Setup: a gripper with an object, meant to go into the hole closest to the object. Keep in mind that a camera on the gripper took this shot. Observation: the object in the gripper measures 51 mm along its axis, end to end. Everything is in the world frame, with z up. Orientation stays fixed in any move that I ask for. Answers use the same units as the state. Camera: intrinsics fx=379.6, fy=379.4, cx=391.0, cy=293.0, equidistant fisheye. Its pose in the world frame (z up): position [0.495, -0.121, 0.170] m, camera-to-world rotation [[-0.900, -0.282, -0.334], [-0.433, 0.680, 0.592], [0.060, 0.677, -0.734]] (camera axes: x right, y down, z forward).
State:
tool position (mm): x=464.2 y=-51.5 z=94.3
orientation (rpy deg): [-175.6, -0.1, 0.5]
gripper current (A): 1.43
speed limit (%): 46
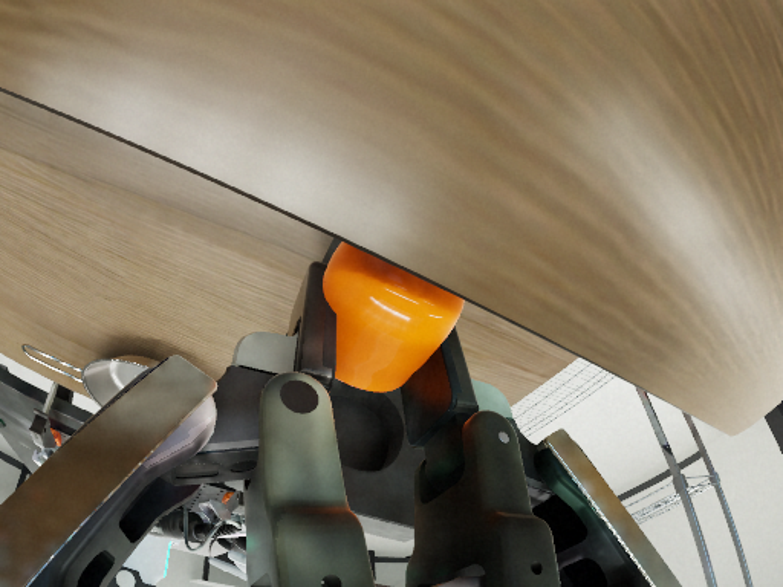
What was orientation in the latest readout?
[-175.6, -0.1, 0.5]

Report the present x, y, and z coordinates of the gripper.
x=464.2 y=-51.5 z=94.3
